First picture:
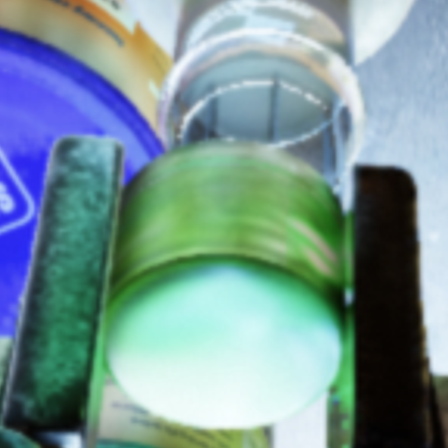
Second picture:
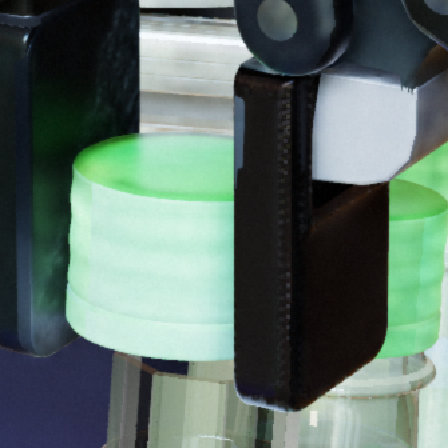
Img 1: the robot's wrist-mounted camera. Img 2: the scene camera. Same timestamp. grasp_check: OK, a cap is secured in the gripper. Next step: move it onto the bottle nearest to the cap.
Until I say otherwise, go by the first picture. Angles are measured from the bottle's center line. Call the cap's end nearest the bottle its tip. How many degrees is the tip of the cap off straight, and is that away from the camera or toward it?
4.0°, toward the camera
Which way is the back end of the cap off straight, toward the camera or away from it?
Away from the camera, by 4.0°.
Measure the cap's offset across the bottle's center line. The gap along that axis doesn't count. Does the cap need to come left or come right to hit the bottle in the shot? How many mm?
Right, 3.0 mm
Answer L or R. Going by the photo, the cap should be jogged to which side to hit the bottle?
R
